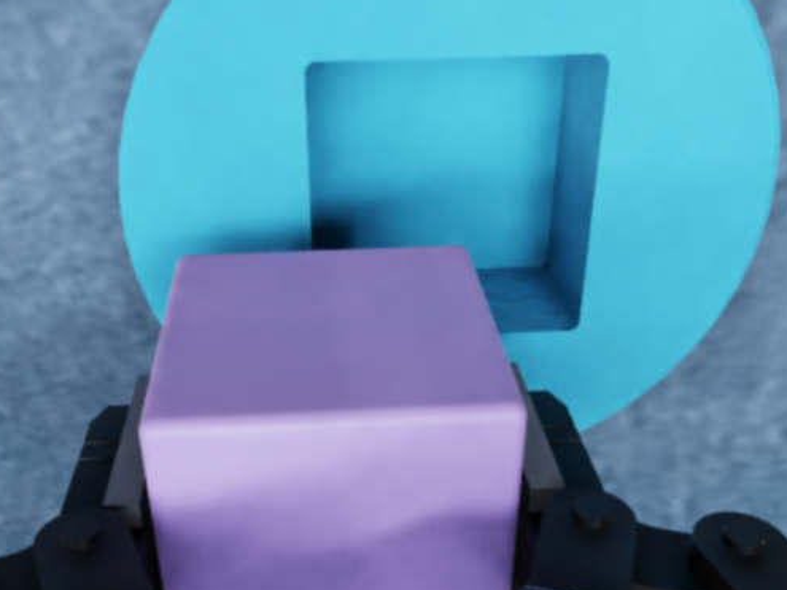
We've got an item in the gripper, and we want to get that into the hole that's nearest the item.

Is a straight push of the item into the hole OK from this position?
No. Move the item 0.0290 m right and 0.0187 m toward the camera. Then push it straight in.
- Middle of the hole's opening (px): [452, 207]
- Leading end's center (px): [327, 374]
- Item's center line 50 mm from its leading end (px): [339, 565]
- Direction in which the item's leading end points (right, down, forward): [-0.06, -0.51, 0.86]
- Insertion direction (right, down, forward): [-0.06, -0.51, 0.86]
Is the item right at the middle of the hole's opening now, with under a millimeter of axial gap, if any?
No
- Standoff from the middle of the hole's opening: 0.0219 m
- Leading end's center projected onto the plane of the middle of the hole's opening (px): [324, 317]
